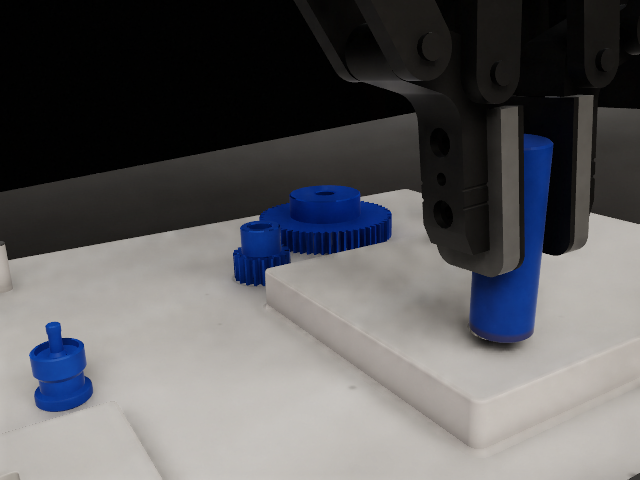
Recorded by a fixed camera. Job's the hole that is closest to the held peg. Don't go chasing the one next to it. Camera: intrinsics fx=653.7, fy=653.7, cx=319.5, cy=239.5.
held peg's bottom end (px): [500, 328]
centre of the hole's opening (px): [499, 327]
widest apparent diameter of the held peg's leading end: 65 px
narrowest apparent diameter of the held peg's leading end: 30 px
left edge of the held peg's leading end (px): [468, 324]
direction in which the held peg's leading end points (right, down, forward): [0.03, 0.93, 0.36]
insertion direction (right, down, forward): [0.03, 0.95, 0.30]
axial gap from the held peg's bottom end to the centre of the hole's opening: 4.1 mm
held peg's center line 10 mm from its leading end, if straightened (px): [502, 291]
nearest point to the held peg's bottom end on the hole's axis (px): [500, 313]
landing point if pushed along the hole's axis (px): [500, 342]
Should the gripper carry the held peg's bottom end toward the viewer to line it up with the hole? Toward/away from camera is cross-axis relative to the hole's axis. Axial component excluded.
no
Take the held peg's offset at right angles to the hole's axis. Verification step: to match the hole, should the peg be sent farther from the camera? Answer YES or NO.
YES
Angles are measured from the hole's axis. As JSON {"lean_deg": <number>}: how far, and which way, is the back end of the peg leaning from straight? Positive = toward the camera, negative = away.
{"lean_deg": 4}
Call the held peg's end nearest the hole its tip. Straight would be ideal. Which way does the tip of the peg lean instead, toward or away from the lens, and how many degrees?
Away from the lens, 4°
